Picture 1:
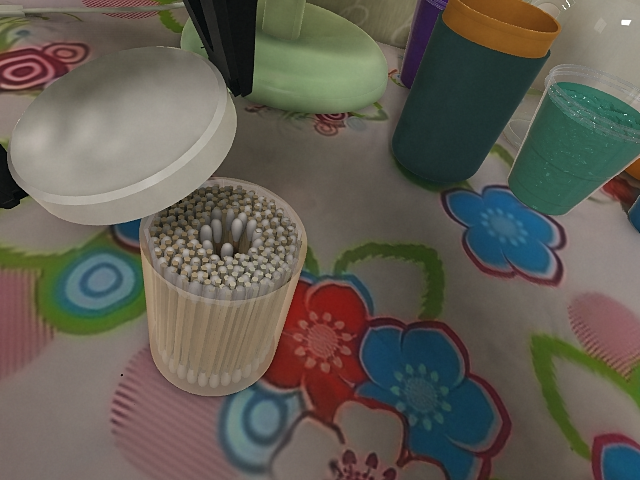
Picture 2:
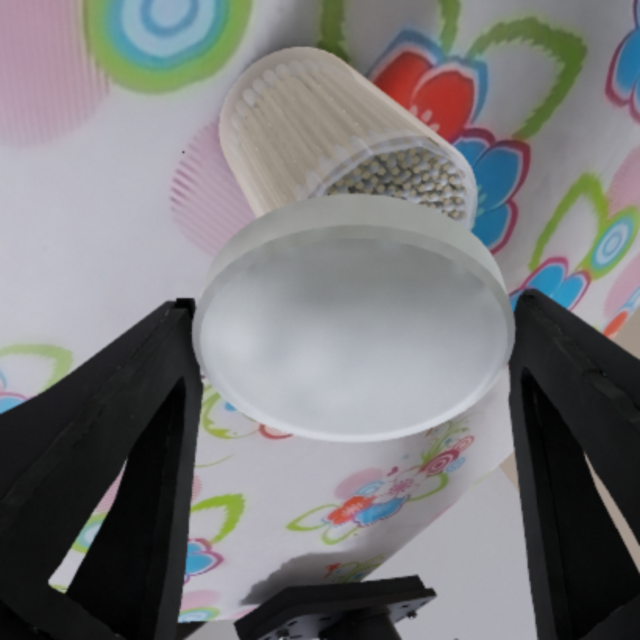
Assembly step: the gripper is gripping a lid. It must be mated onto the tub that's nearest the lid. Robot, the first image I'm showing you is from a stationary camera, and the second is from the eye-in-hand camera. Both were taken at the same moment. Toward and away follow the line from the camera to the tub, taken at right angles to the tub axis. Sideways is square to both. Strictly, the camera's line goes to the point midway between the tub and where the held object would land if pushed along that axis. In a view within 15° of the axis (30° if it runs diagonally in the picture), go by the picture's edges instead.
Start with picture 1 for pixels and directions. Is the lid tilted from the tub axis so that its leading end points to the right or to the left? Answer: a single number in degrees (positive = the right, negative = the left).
22

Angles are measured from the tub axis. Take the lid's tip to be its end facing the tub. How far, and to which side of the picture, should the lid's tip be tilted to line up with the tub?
22° to the left

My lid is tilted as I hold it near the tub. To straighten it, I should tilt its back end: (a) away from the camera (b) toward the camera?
a

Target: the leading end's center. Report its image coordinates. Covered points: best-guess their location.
[133, 138]

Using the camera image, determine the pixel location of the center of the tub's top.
[226, 229]

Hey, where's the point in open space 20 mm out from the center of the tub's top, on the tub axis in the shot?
[231, 183]

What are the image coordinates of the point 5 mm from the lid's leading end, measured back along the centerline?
[124, 124]

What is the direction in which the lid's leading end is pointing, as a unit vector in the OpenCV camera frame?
[0.14, 0.53, 0.84]

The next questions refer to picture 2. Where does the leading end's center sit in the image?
[354, 322]

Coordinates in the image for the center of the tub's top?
[389, 235]

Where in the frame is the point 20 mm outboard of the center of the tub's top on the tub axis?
[431, 284]

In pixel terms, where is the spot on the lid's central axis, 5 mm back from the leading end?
[355, 342]

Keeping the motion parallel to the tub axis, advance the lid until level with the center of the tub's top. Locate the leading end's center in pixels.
[294, 227]

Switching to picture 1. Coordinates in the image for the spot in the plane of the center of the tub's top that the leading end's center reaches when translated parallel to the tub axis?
[141, 224]

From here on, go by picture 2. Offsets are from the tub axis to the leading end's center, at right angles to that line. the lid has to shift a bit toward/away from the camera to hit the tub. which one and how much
away, 20 mm
